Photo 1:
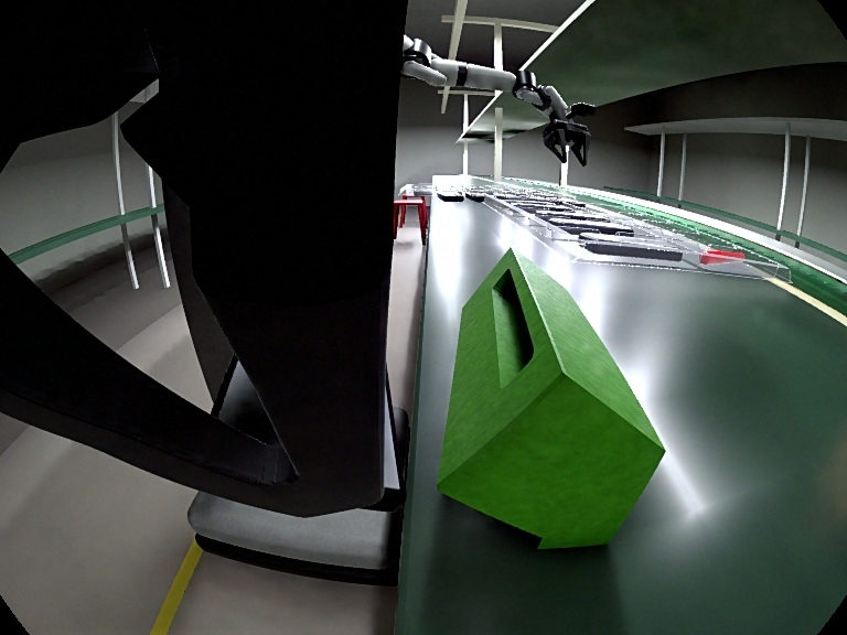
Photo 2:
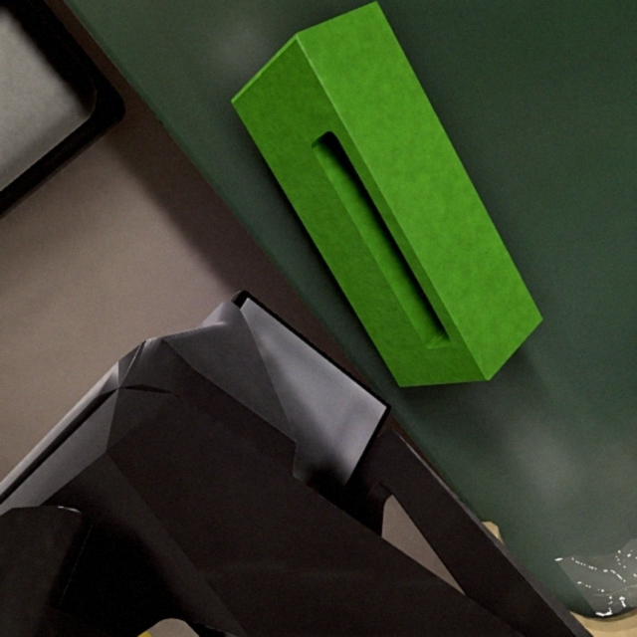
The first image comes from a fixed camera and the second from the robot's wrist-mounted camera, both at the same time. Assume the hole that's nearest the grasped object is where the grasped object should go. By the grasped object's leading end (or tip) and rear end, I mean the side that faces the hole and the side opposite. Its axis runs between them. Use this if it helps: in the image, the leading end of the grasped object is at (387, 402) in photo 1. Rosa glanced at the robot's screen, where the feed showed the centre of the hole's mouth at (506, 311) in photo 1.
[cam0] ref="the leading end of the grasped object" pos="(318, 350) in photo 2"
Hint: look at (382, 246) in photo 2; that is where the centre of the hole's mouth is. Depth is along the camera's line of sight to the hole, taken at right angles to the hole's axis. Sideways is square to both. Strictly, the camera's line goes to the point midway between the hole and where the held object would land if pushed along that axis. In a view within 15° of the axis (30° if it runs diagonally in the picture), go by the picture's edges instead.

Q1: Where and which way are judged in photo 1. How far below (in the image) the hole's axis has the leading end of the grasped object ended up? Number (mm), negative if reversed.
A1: +31.7
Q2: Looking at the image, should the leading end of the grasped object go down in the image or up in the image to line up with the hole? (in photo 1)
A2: Up
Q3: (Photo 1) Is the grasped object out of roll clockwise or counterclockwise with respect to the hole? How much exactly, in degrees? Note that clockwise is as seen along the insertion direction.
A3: Counterclockwise, 1 degree
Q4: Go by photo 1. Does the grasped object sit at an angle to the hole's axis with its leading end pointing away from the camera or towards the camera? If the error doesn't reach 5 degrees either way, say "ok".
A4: Away
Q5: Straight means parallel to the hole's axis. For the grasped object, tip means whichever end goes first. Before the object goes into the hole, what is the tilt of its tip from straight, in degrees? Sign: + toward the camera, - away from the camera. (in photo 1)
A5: -16°
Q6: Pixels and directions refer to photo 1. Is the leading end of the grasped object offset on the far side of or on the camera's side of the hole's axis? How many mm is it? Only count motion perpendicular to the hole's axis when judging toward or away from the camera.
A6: Camera's side, 2.7 mm
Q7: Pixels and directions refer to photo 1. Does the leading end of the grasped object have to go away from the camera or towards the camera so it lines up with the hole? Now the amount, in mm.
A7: Away, 2.7 mm
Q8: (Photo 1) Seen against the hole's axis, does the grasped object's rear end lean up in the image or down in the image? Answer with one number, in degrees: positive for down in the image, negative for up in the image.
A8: +14
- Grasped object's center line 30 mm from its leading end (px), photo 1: (250, 361)
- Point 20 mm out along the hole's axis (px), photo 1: (436, 260)
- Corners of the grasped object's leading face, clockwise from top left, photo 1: (383, 326), (409, 501), (395, 515), (375, 342)
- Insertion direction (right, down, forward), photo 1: [0.82, 0.56, 0.11]
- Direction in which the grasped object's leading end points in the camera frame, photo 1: [0.87, 0.32, 0.38]
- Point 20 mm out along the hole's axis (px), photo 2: (322, 291)
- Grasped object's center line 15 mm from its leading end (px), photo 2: (288, 401)
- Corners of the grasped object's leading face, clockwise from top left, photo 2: (236, 290), (244, 287), (394, 406), (382, 405)
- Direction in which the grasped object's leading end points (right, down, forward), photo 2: [0.49, -0.80, 0.36]
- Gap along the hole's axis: 11.8 mm
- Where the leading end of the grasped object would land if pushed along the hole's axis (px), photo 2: (348, 325)
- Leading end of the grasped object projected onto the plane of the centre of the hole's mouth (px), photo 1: (432, 429)
